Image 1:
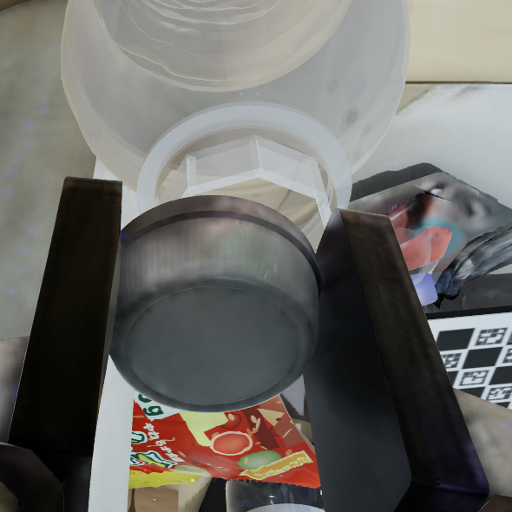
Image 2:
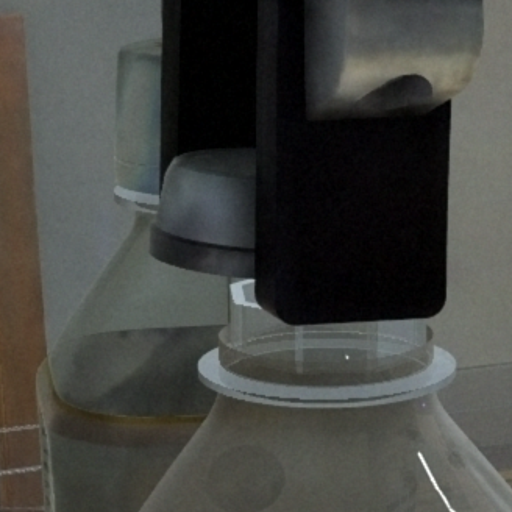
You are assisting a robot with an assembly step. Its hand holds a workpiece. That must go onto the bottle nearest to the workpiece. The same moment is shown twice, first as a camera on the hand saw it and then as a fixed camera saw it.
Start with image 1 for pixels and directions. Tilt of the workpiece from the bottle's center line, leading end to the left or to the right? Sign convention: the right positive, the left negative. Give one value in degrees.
-1
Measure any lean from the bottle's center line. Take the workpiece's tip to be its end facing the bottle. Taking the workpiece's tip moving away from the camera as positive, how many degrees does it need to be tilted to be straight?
-4°
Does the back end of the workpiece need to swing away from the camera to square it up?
Yes
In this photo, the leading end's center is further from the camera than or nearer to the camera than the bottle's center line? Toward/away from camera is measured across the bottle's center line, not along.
Further
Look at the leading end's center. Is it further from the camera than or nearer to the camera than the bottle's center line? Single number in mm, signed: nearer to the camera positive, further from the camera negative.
-4
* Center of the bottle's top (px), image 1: (247,240)
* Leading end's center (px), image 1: (208,283)
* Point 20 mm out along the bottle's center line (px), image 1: (262,366)
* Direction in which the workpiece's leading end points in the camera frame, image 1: [0.03, -0.58, 0.82]
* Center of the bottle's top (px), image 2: (326,290)
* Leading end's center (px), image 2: (271,257)
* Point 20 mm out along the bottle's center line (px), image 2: (324,127)
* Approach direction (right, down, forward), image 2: [0.03, 0.97, 0.25]
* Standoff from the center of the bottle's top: 4 mm
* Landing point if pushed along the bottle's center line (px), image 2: (271,286)
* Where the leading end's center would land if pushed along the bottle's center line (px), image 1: (207,263)
